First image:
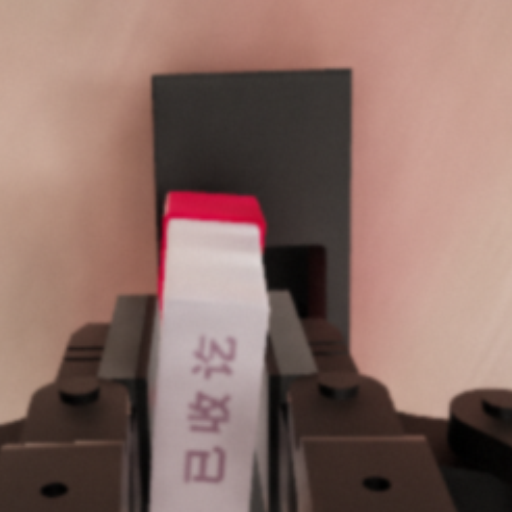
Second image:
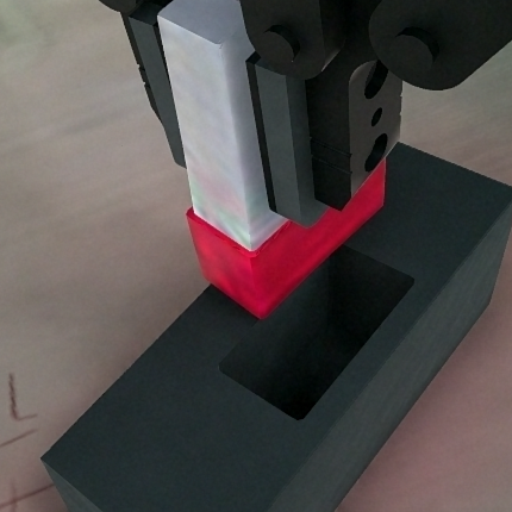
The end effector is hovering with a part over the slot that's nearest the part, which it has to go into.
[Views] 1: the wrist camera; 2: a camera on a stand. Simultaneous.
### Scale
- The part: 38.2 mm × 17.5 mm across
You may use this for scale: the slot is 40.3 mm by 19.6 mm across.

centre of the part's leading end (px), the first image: [203, 287]
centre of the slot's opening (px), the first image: [277, 343]
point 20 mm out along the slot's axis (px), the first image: [287, 372]
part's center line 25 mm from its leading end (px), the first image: [205, 328]
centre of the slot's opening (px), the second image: [318, 322]
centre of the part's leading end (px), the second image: [293, 239]
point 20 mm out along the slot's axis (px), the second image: [319, 257]
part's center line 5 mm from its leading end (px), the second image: [291, 225]
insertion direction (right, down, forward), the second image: [0.16, 0.65, 0.75]
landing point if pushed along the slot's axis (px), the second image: [293, 250]
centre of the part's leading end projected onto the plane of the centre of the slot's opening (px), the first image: [203, 284]
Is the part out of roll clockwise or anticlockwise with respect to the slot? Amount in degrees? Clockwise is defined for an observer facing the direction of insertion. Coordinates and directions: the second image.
6° clockwise
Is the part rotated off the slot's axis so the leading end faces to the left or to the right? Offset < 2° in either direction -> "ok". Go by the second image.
right
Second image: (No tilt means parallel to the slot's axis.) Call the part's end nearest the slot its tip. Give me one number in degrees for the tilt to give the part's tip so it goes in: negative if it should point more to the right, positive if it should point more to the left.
+3°
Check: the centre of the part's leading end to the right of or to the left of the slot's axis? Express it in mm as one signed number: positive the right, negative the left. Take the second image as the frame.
-5
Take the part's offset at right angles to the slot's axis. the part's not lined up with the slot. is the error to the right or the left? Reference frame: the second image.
to the left
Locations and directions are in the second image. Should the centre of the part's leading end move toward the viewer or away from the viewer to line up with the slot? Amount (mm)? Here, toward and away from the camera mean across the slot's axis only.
19 mm toward
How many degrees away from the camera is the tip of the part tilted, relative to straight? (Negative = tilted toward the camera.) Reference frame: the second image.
4°
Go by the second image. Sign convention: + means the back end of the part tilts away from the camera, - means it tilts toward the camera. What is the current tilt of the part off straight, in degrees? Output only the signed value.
-4
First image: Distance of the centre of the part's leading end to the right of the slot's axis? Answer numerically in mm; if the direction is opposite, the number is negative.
-15
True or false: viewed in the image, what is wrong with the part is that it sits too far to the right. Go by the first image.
False
